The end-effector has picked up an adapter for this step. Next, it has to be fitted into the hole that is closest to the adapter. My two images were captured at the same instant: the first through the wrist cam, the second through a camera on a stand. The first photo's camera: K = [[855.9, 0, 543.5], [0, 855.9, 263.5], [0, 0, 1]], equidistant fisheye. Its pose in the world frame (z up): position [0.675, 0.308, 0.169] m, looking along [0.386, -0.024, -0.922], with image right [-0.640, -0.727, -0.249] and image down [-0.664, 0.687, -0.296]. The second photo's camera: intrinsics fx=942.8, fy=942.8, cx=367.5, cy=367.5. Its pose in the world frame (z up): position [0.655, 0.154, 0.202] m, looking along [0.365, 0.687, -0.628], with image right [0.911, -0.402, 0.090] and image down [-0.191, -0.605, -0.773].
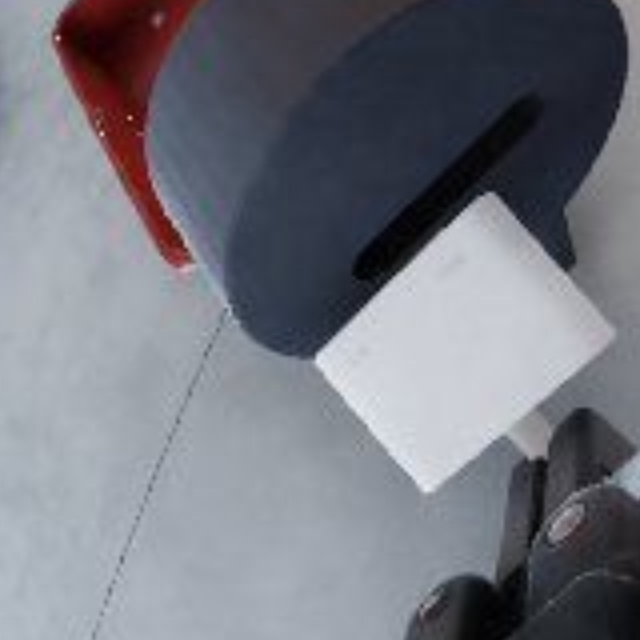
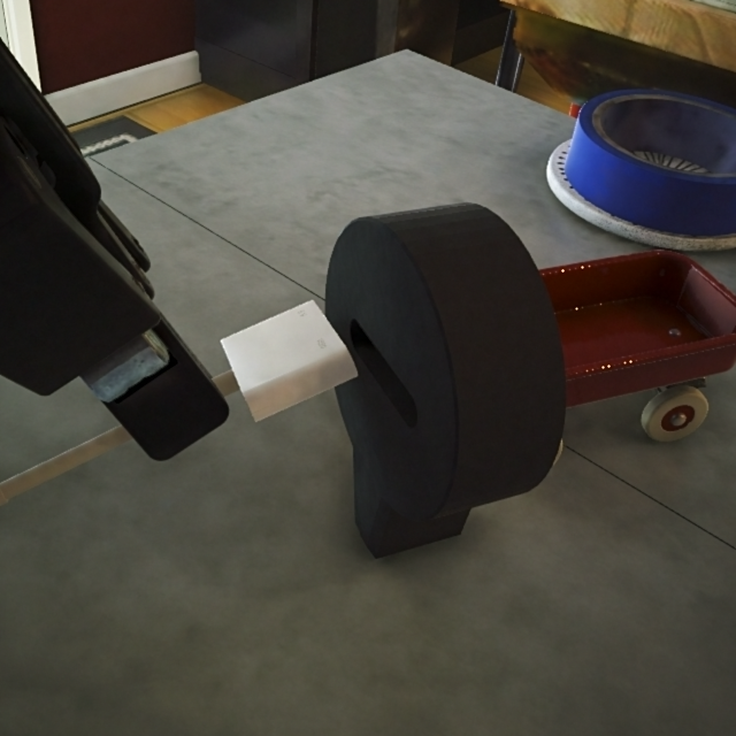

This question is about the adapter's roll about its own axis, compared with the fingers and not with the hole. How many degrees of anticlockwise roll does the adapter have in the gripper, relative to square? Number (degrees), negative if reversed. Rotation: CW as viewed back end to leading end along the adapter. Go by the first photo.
6
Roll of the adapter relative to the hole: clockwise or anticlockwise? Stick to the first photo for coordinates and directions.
anticlockwise
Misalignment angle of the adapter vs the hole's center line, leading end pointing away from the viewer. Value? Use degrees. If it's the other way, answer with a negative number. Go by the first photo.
-19
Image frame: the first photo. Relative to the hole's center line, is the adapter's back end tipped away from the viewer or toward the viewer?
away
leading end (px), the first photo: [399, 280]
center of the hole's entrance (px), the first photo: [449, 187]
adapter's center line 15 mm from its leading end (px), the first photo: [467, 359]
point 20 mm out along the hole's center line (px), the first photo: [535, 278]
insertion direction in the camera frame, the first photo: [-0.64, -0.66, 0.39]
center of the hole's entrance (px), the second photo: [381, 371]
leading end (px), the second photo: [334, 335]
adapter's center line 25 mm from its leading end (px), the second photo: [240, 377]
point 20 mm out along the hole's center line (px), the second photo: [303, 388]
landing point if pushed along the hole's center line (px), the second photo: [358, 331]
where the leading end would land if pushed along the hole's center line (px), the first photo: [374, 250]
